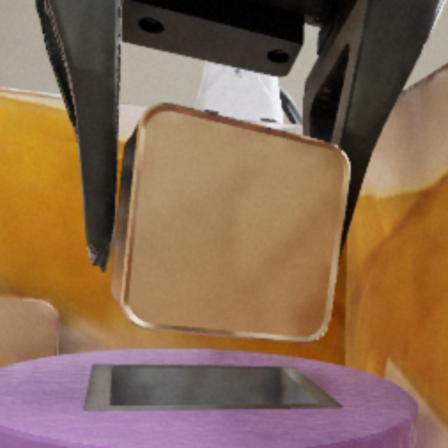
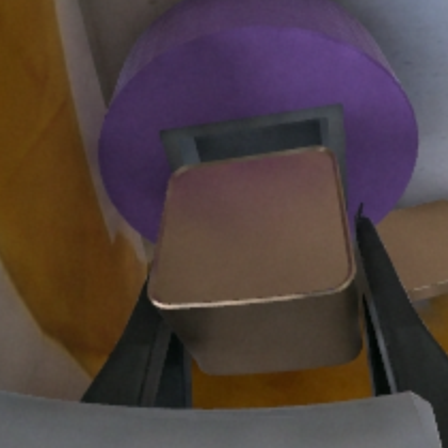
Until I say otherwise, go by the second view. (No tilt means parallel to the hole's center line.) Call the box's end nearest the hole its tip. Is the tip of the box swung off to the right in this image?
Yes.

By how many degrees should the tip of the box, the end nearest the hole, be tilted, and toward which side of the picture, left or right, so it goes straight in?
3.7° to the left

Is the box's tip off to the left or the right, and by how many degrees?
The right, 3.7°

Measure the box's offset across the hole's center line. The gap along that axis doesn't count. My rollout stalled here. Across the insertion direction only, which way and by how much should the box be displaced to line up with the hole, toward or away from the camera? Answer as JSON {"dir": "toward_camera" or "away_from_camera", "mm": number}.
{"dir": "away_from_camera", "mm": 4.0}

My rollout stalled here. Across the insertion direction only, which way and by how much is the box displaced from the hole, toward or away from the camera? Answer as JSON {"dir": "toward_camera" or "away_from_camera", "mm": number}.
{"dir": "toward_camera", "mm": 4.0}

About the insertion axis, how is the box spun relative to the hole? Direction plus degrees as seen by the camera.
CCW 3.5°

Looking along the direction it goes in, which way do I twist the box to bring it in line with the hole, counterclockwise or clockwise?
Twist it 3.5° clockwise.

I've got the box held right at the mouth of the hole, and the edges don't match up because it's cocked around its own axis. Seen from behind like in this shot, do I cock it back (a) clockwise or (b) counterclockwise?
a

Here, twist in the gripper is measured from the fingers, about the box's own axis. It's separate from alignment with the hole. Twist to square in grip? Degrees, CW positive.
+4.5°
